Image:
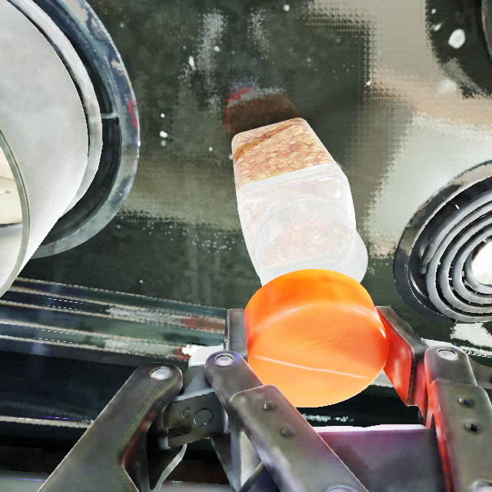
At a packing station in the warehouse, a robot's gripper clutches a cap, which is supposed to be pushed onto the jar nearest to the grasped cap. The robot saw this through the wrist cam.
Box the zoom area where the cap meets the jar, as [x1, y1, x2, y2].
[140, 130, 420, 410]
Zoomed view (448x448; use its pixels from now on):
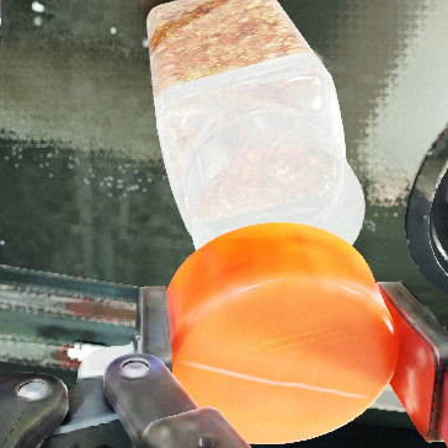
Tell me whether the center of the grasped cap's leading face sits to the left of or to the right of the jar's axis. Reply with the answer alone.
left
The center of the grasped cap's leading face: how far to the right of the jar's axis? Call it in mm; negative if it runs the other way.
-9.8
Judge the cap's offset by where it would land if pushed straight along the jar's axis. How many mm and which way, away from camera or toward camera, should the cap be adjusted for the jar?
7.5 mm toward the camera.
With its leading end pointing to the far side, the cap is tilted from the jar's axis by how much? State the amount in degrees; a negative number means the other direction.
1
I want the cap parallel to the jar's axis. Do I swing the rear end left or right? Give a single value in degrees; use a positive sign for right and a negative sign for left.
1
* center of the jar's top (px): (278,222)
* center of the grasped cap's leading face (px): (267,307)
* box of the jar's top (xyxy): [191, 145, 365, 288]
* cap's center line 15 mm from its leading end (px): (278,349)
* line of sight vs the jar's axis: 38°
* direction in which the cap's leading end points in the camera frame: [-0.04, -0.52, 0.85]
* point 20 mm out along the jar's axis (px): (294,267)
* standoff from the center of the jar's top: 23.8 mm
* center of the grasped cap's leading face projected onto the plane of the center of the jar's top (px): (252,251)
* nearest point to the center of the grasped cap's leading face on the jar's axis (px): (297,276)
